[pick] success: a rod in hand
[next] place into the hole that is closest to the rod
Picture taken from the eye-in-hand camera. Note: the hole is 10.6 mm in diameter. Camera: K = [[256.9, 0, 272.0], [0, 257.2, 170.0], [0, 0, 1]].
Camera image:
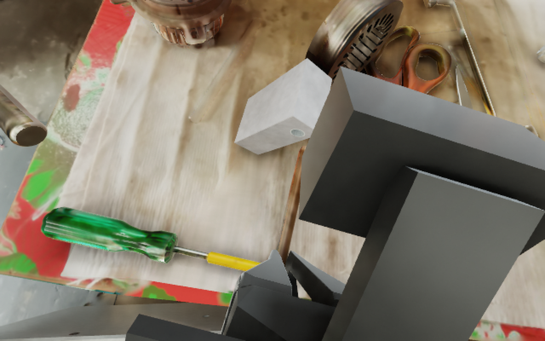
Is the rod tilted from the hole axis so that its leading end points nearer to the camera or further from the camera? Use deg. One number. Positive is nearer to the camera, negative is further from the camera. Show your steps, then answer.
If it were straight, the rod would be seen about 65° from end-on
It's seen about 65° from end-on
Its tail end leans 65 - 65 = 0°
Final answer: 0
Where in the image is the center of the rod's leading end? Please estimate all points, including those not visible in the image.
[305, 147]
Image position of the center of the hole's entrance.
[297, 133]
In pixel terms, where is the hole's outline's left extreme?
[290, 131]
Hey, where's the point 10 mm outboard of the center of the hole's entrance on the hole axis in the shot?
[294, 144]
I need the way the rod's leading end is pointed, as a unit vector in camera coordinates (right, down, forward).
[0.24, -0.92, 0.32]
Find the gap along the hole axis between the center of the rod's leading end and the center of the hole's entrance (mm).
9.9
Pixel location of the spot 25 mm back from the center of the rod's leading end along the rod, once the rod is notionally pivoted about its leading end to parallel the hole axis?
[298, 178]
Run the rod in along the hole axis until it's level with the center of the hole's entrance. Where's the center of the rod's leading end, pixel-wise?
[307, 136]
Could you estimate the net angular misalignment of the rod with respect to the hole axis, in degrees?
1
